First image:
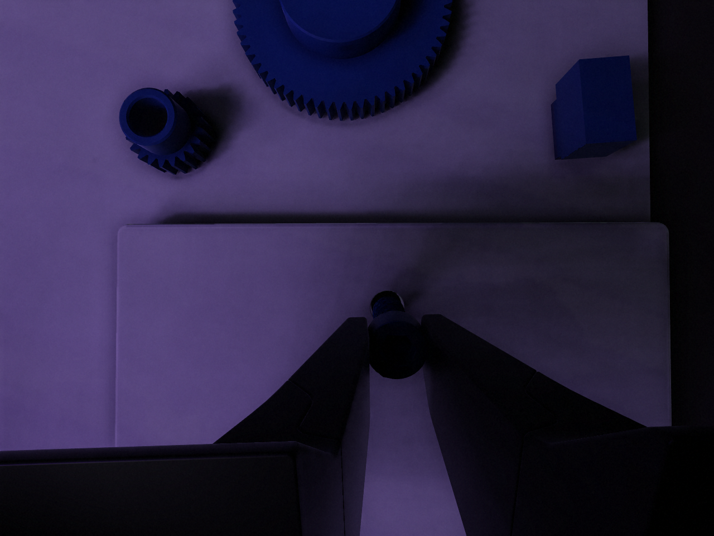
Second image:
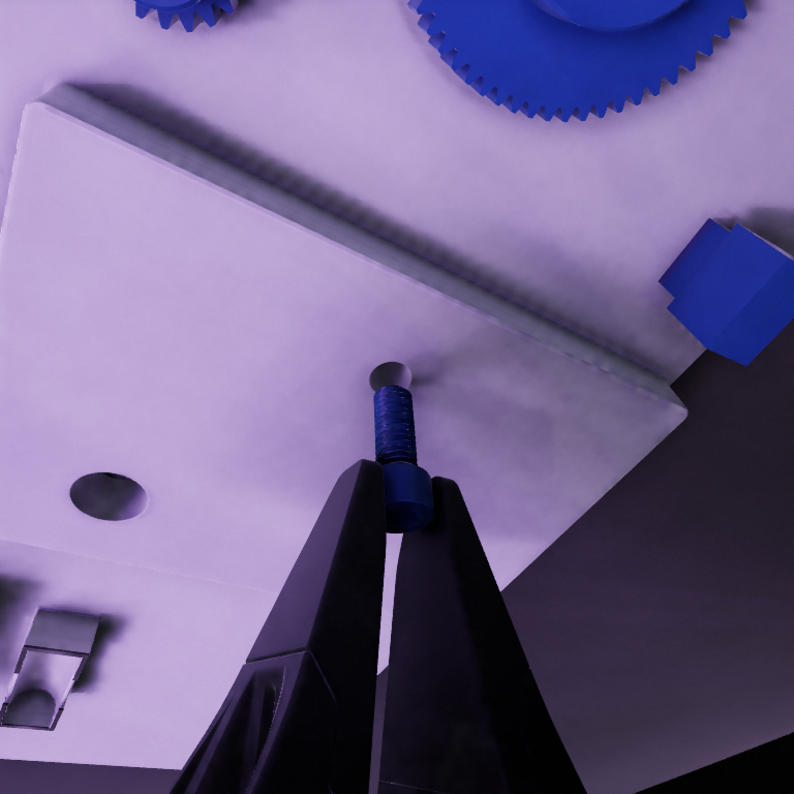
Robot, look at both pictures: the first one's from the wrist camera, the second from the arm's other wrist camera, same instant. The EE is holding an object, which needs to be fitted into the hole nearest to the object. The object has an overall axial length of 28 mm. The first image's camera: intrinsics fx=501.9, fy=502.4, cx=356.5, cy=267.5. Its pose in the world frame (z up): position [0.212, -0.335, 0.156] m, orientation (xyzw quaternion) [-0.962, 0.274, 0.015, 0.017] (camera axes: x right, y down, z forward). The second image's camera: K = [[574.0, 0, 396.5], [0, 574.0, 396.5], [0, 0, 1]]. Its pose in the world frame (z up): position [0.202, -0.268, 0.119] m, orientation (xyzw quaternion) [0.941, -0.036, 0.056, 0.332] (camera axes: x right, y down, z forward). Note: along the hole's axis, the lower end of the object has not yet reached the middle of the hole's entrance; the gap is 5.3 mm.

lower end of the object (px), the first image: (387, 310)
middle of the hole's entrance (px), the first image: (387, 307)
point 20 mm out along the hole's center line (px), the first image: (389, 312)
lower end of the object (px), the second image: (392, 396)
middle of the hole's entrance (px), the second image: (390, 379)
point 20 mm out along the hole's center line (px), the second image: (403, 442)
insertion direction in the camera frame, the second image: [-0.13, -0.62, 0.77]
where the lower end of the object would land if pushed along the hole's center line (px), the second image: (389, 381)
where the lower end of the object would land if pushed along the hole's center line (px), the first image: (387, 309)
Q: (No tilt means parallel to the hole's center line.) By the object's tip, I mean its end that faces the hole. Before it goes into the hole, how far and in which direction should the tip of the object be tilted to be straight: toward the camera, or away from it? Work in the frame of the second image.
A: 11° away from the camera
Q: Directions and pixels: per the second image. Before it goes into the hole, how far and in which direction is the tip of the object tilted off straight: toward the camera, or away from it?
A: 11° toward the camera
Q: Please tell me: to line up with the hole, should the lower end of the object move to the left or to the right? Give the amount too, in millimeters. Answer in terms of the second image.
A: 0 mm
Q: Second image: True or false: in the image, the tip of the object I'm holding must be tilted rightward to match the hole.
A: False
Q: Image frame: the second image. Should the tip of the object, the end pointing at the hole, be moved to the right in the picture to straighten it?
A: No
